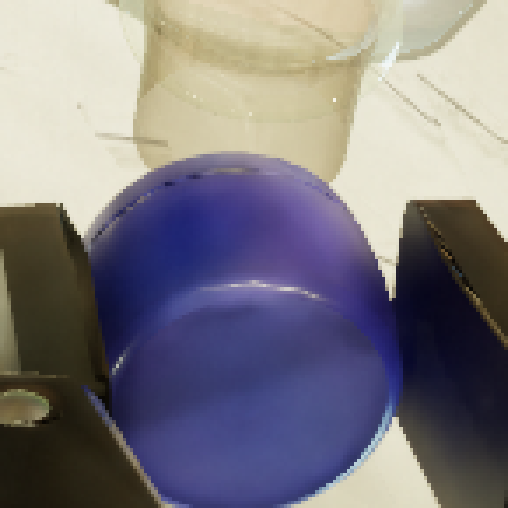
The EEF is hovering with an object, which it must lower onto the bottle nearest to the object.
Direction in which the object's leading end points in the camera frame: [-0.06, -0.60, 0.80]
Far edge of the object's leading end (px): (206, 389)
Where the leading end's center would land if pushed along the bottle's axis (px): (240, 141)
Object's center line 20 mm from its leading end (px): (246, 397)
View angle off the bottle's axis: 47.1°
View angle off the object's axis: 35.9°
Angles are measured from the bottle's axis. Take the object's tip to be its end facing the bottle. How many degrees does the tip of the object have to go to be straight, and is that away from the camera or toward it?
17.8°, toward the camera
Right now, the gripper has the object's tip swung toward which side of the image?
Left
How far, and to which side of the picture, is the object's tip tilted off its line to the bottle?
13.6° to the left
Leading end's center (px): (216, 273)
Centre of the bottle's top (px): (238, 140)
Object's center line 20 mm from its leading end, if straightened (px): (187, 436)
